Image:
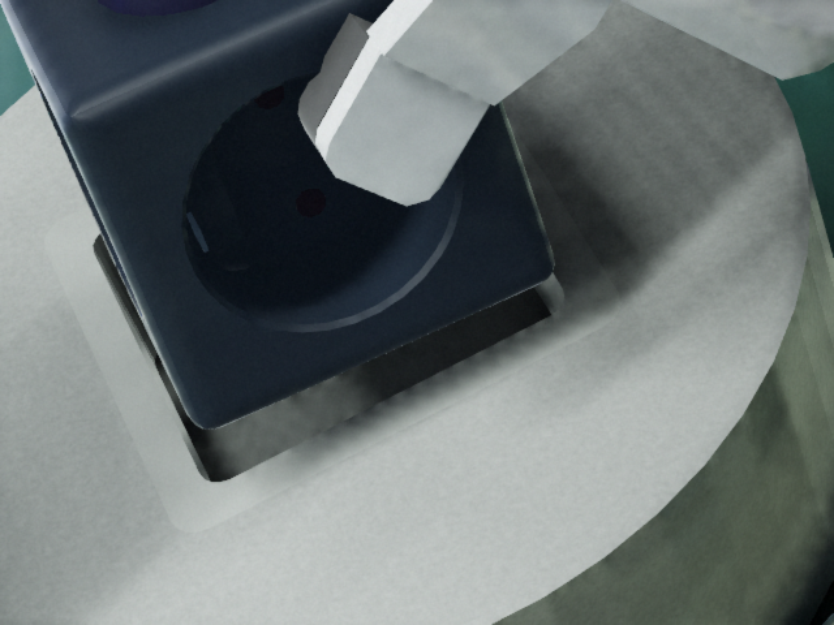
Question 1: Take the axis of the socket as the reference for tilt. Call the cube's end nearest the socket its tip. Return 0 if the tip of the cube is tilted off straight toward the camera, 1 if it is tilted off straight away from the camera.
0
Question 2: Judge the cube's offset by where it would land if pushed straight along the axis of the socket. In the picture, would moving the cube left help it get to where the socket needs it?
Yes
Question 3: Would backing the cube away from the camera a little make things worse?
No
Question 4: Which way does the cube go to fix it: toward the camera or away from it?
Away from the camera, 9.3 mm.
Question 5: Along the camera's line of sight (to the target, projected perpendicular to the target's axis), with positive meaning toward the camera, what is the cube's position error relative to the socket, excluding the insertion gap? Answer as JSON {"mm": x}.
{"mm": 9.3}
